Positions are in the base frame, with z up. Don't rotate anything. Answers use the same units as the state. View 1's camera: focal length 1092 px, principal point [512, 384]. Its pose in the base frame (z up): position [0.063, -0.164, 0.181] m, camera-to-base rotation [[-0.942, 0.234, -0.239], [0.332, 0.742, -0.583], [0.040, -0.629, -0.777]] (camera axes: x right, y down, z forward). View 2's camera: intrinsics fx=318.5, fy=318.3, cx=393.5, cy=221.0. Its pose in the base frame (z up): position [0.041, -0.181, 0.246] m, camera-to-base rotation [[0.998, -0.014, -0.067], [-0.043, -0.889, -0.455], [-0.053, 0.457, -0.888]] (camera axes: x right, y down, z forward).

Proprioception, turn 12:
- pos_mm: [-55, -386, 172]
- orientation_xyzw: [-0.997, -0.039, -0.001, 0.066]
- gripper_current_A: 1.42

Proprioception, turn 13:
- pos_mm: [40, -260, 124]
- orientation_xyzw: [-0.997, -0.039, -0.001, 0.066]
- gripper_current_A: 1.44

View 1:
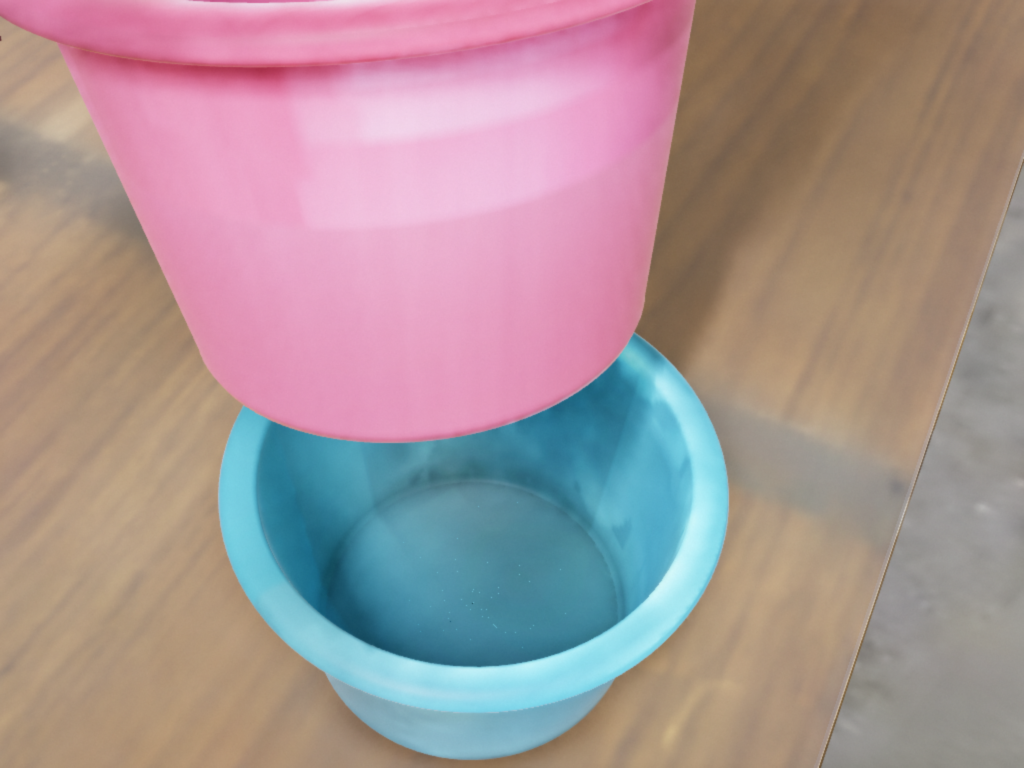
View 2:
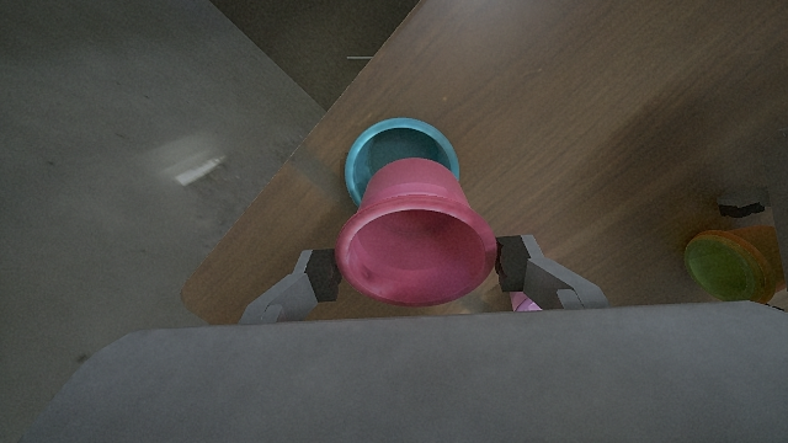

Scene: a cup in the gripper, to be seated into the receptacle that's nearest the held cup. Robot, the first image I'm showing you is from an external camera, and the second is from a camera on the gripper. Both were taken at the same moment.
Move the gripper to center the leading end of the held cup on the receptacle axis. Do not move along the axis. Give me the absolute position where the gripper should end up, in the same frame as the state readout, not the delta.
[32, -261, 124]
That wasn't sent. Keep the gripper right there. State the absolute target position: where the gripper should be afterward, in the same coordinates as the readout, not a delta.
[40, -260, 124]
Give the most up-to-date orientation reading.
[-0.997, -0.039, -0.001, 0.066]
